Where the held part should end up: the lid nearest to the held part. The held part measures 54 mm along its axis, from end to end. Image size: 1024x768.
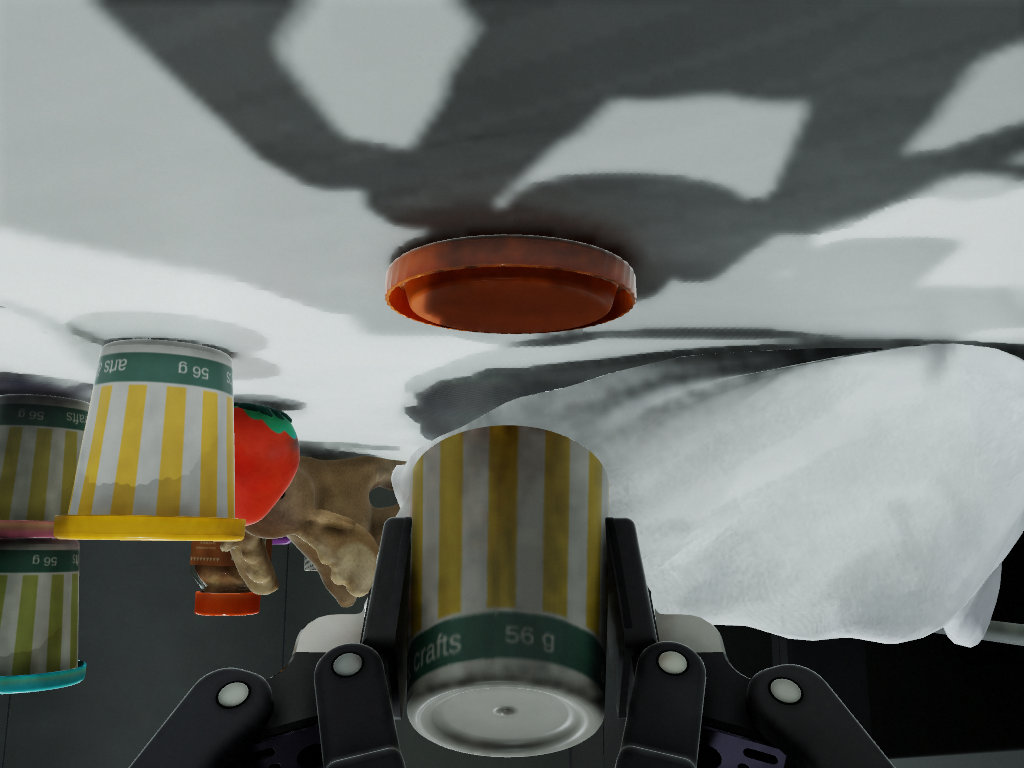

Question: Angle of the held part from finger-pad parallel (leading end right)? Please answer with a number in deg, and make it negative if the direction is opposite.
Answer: 1
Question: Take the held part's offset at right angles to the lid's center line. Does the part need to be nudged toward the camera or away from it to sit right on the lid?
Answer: Toward it
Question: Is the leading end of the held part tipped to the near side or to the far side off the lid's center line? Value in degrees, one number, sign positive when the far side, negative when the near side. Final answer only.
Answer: 33
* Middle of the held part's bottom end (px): [509, 489]
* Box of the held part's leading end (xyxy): [409, 424, 608, 544]
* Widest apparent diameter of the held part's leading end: 199 px
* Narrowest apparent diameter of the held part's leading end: 120 px
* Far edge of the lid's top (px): [510, 334]
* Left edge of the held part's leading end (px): [409, 488]
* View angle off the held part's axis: 53°
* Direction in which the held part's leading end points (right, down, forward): [0.01, -0.72, 0.69]
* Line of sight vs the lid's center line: 75°
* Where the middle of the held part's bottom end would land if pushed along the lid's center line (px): [511, 341]
